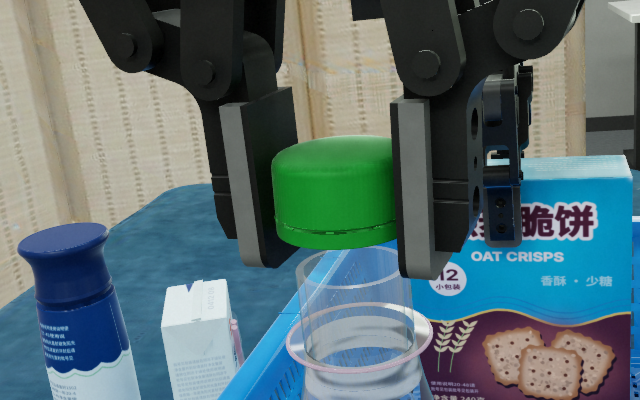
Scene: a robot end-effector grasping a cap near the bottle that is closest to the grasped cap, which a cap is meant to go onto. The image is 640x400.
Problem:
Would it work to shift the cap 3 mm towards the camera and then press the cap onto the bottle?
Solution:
Yes. It's already straight, so go ahead.
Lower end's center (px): [346, 224]
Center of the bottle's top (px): [351, 265]
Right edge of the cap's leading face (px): [416, 218]
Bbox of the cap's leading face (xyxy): [277, 203, 416, 250]
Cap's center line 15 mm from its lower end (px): [340, 158]
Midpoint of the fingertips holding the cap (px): [347, 230]
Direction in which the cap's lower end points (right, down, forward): [0.09, 0.95, 0.29]
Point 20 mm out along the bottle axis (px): [342, 178]
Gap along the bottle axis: 9 mm
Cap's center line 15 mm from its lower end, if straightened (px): [339, 158]
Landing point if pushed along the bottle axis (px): [350, 261]
